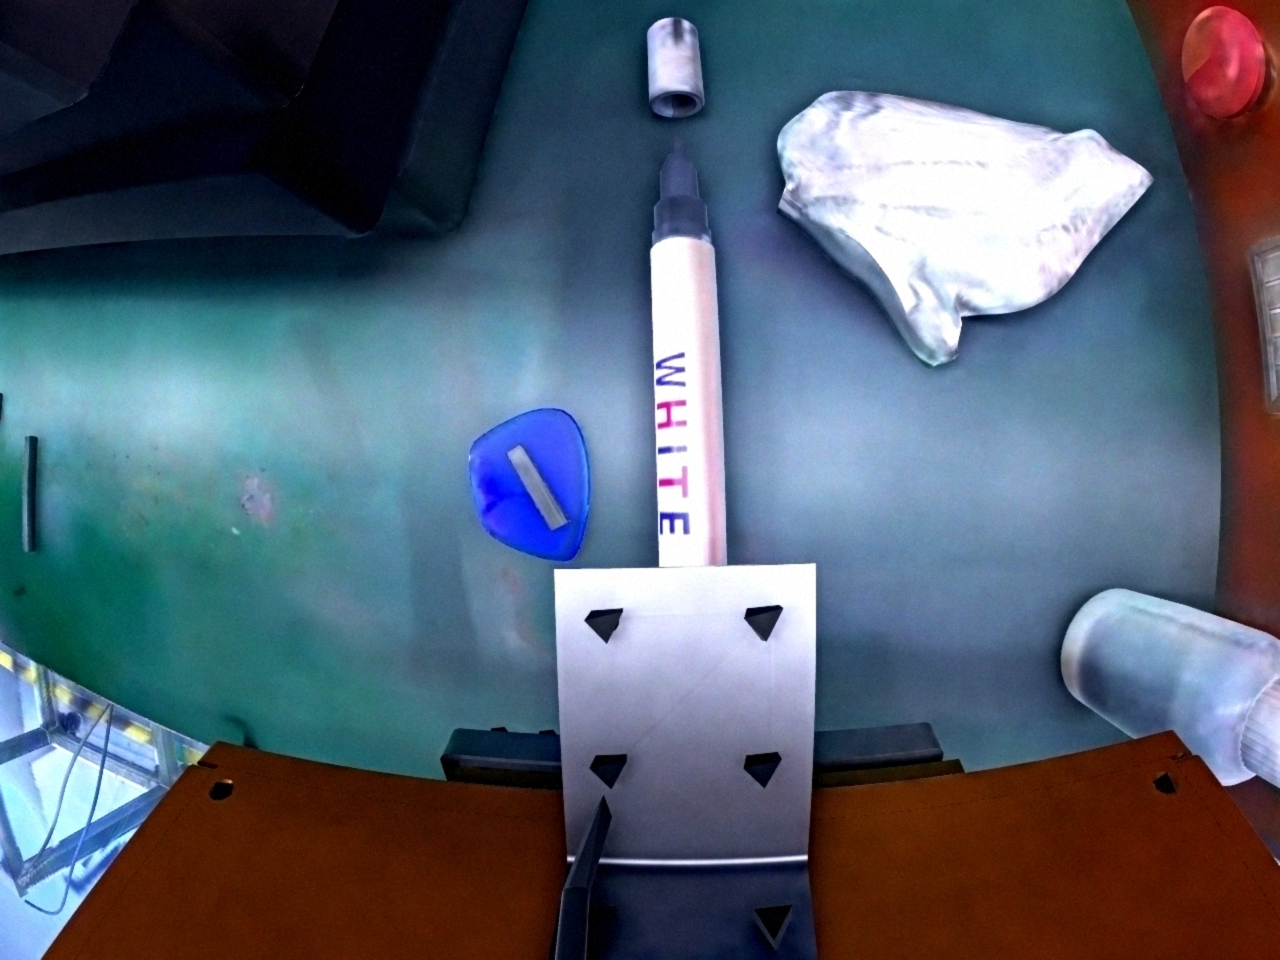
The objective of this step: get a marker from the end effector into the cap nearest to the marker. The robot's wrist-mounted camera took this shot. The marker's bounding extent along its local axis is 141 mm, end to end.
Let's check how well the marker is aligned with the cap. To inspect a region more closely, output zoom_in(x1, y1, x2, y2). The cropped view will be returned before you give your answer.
zoom_in(610, 50, 800, 240)
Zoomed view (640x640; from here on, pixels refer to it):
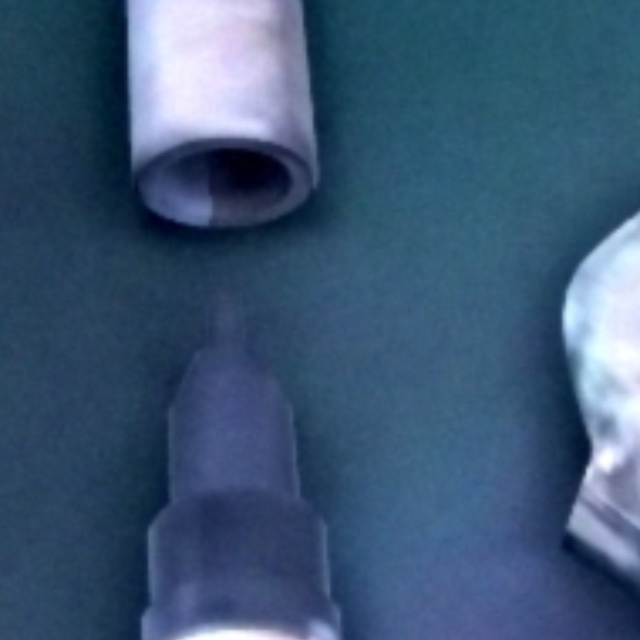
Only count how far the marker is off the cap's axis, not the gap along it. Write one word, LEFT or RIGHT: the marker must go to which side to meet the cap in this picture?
RIGHT
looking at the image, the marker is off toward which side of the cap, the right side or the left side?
the left side
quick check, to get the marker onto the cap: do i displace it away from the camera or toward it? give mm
away from the camera, 1.9 mm
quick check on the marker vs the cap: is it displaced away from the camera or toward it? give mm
toward the camera, 1.9 mm
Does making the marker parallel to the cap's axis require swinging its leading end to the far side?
No
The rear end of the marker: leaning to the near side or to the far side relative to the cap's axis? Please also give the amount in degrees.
Near side, 3°
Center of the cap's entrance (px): [225, 183]
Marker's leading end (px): [223, 291]
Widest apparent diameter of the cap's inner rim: 135 px
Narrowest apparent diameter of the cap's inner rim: 69 px
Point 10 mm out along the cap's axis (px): [231, 282]
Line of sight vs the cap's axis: 57°
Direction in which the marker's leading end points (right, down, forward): [-0.03, -1.00, 0.03]
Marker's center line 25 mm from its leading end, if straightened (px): [237, 567]
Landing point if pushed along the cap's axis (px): [216, 172]
